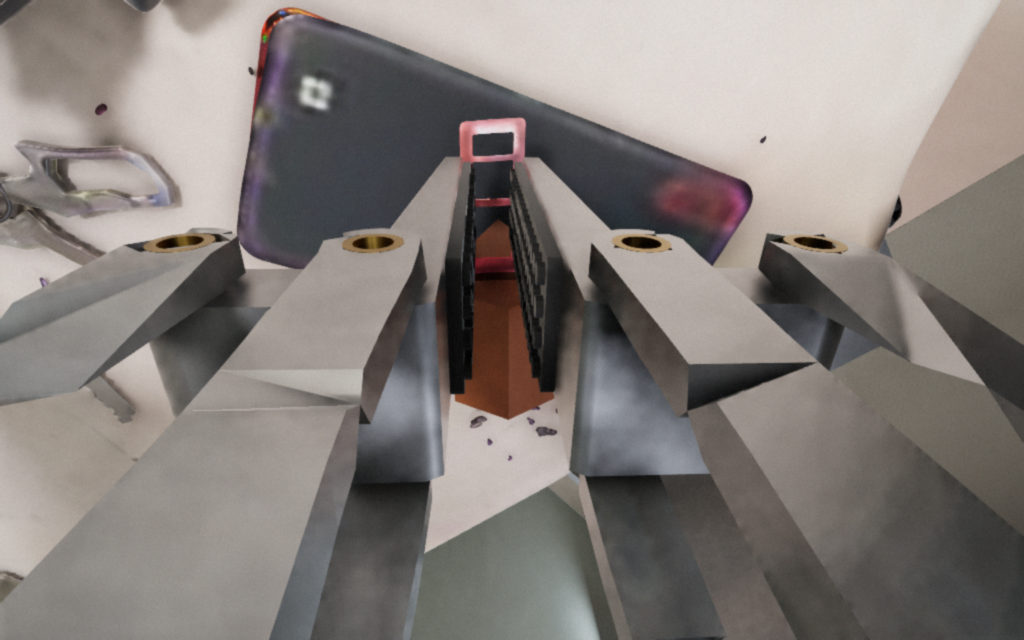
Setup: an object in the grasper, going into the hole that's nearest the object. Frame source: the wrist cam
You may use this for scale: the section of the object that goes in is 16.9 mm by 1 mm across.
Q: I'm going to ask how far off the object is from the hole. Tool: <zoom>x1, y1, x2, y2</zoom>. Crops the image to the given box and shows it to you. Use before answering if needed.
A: <zoom>380, 70, 630, 320</zoom>
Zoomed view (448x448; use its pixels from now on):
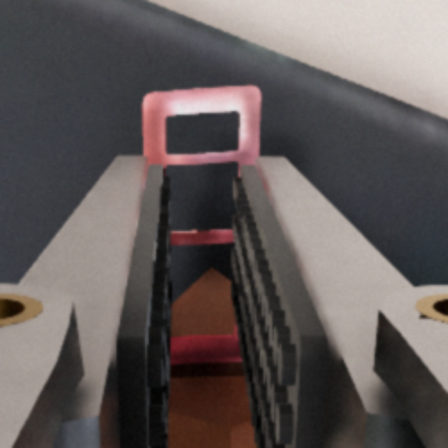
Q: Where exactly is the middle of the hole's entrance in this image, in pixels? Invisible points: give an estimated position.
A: [223, 368]
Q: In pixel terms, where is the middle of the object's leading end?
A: [199, 363]
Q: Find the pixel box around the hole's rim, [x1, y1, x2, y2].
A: [156, 359, 292, 378]
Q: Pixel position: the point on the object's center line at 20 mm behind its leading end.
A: [196, 231]
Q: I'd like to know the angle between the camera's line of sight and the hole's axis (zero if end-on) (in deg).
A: 62
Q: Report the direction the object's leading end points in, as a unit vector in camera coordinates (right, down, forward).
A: [0.00, 0.92, 0.39]
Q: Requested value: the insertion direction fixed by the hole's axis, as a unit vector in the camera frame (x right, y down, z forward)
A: [-0.01, 0.84, 0.54]
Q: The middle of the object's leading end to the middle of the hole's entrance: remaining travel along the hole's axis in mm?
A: 2.0 mm
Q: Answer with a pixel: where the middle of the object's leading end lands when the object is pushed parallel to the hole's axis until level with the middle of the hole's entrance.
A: [199, 375]
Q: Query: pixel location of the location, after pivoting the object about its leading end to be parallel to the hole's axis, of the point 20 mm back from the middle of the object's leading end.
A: [196, 237]
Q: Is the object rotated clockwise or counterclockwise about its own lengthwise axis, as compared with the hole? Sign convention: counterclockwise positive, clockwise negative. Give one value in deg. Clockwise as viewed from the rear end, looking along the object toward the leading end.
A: -1
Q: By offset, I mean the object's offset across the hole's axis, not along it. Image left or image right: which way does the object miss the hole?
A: Image left
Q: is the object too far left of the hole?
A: yes
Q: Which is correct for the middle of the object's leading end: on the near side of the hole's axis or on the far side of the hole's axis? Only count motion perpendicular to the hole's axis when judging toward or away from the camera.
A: near side
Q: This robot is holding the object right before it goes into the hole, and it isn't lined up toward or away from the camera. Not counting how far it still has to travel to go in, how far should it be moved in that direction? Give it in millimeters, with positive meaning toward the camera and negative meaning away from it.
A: -2.2 mm
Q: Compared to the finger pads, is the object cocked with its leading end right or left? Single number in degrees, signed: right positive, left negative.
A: 1
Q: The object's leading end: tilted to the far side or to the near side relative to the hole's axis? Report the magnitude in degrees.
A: 9° to the near side
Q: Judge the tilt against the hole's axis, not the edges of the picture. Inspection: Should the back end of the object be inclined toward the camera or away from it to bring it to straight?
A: The back end should be inclined 9° toward the camera.
